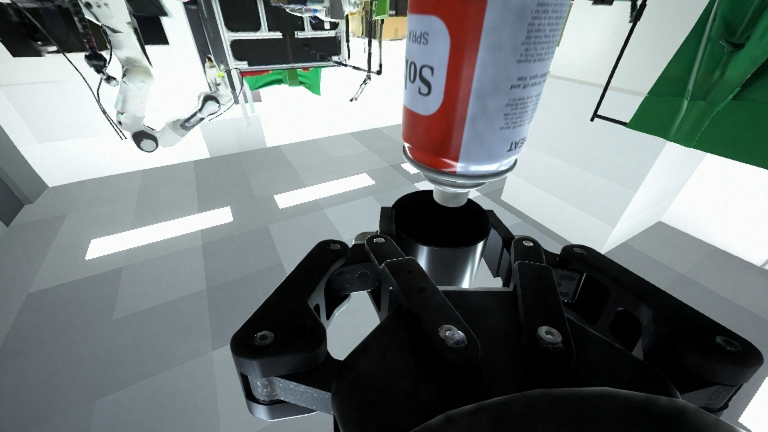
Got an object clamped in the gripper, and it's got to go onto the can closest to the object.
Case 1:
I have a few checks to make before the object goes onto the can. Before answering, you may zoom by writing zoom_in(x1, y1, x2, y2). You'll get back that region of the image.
zoom_in(340, 150, 510, 320)
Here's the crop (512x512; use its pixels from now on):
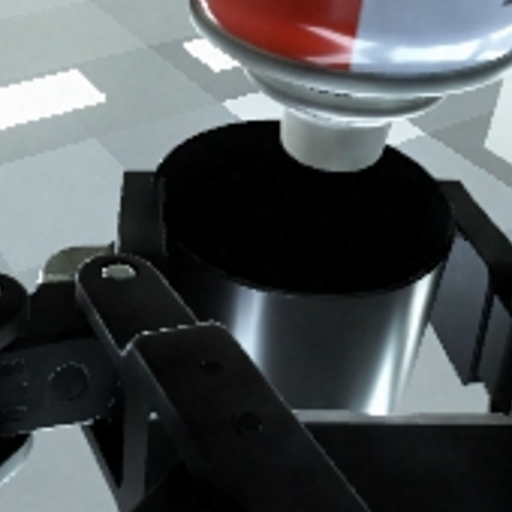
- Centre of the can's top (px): [331, 146]
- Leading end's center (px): [300, 195]
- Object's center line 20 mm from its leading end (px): [286, 282]
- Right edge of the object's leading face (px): [456, 221]
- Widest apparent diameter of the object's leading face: 308 px
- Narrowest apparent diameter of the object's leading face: 175 px
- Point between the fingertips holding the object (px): [280, 211]
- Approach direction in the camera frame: [0.02, -0.81, -0.59]
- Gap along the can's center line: 11 mm
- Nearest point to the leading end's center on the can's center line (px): [322, 198]
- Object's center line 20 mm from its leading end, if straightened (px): [286, 281]
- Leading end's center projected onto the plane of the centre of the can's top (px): [308, 143]
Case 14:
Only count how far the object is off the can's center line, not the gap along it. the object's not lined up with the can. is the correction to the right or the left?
to the right
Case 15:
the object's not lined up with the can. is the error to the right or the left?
to the left
